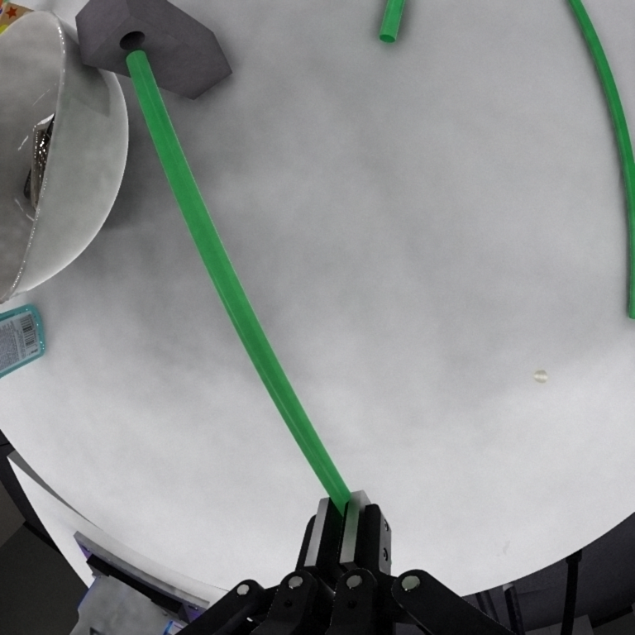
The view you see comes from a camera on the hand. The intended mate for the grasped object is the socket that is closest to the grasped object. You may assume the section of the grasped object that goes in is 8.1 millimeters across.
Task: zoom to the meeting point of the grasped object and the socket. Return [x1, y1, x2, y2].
[90, 10, 190, 110]
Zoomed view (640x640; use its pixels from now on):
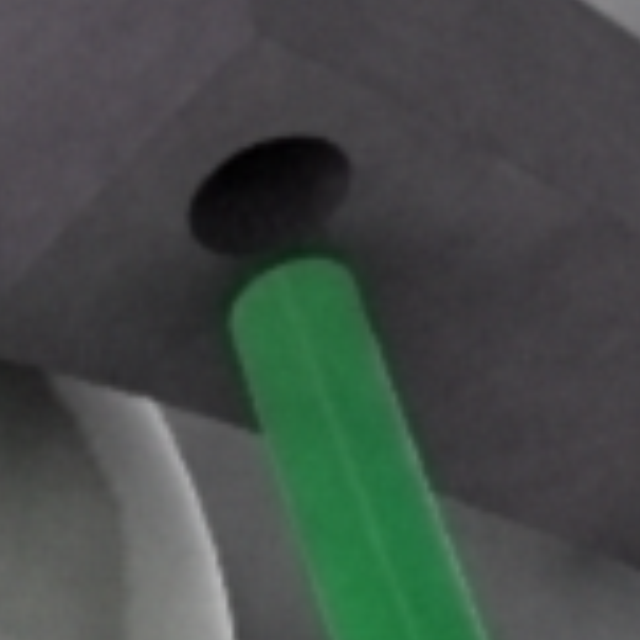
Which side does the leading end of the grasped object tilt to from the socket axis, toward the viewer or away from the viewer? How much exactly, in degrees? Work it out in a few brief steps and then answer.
Leading end at [292, 304]
20 mm back along its center line: [363, 511]
If it were straight, that would be at [362, 518]
The difference has a component of 5.2 px toward the viewer
At about 9.4 px/mm, that's 5.2 / 9.4 = 0.6 mm
Its back end leans asin(0.6 / 20) = 2° that way, so its leading end points away from the viewer
Answer: 2 degrees away
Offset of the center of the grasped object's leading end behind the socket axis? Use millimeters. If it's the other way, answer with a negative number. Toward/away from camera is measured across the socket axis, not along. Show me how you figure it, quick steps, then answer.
Leading end at [292, 304], socket at [269, 196]
Gap along the axis ≈ 2.1 mm
Pushed straight in, it lands at [285, 284]
Its miss has a component of 87.6 px away from the viewer
Scale that way ≈ 10.13 px/mm
Offset = 87.6 / 10.13 = 8.6 mm
Answer: 8.6
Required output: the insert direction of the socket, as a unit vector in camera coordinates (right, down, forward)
[-0.40, -0.90, -0.20]
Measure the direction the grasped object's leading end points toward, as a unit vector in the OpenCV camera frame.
[-0.42, -0.89, -0.17]
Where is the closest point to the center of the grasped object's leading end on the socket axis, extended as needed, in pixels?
[276, 216]
